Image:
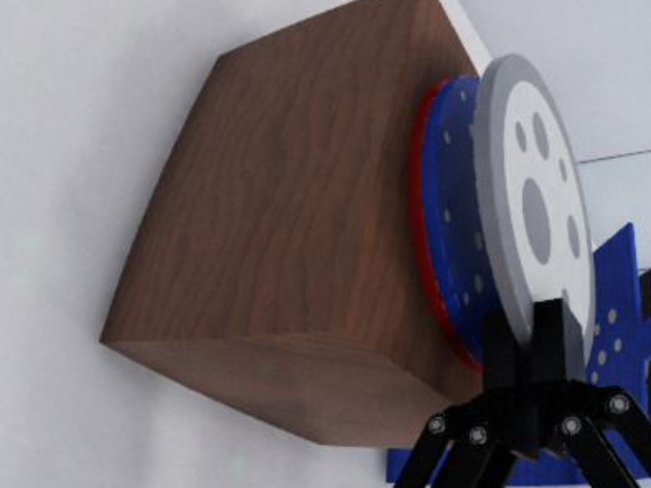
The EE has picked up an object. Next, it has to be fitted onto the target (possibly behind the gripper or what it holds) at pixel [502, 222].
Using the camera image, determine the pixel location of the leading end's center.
(541, 217)

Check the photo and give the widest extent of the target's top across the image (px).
300

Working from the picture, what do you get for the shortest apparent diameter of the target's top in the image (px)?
99

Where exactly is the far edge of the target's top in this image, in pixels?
(539, 216)

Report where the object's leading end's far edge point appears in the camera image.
(575, 211)

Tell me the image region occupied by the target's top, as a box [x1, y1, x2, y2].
[435, 76, 544, 373]

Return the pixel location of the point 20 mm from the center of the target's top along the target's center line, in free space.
(565, 212)

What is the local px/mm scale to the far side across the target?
1.0

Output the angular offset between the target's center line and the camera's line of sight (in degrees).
72

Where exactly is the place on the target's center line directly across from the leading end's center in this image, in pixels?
(550, 214)

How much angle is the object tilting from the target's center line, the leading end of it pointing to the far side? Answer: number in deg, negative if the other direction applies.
+1

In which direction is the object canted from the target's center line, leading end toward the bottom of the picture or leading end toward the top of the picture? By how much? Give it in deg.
1° down

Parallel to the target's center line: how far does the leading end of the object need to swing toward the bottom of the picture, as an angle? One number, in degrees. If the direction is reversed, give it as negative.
-1

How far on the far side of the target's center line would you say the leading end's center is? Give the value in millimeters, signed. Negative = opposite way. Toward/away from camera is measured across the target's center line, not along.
-11

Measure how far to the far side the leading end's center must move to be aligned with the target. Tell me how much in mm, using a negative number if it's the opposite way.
+11

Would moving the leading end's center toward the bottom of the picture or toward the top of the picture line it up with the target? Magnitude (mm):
0 mm

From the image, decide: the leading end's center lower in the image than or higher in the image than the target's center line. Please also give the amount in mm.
0 mm
